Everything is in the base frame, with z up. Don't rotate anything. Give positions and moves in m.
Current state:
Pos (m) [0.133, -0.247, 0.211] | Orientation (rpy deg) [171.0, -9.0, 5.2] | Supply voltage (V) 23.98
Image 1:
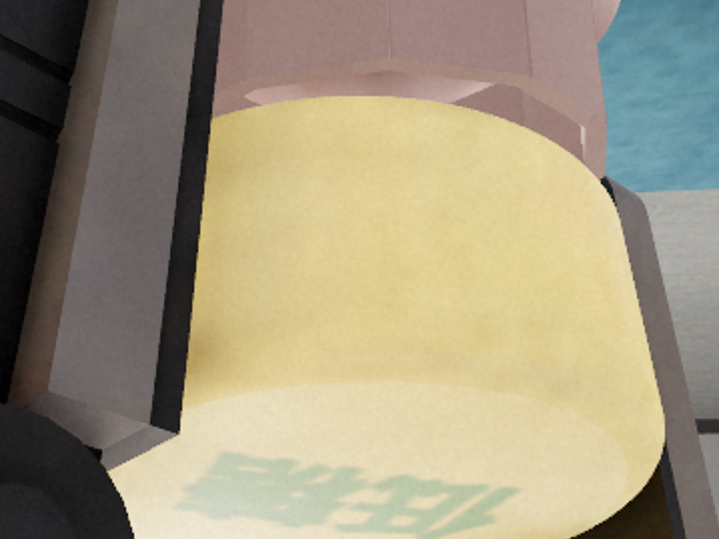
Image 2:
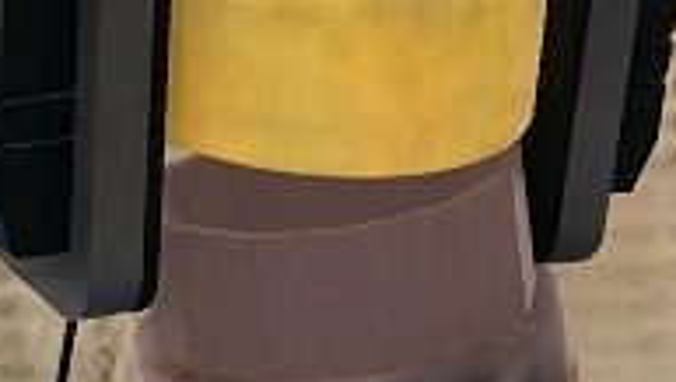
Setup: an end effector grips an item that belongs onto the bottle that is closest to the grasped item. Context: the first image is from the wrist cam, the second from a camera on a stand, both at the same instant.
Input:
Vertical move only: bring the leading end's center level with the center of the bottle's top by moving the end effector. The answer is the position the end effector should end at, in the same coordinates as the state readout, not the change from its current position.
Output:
[0.133, -0.247, 0.204]
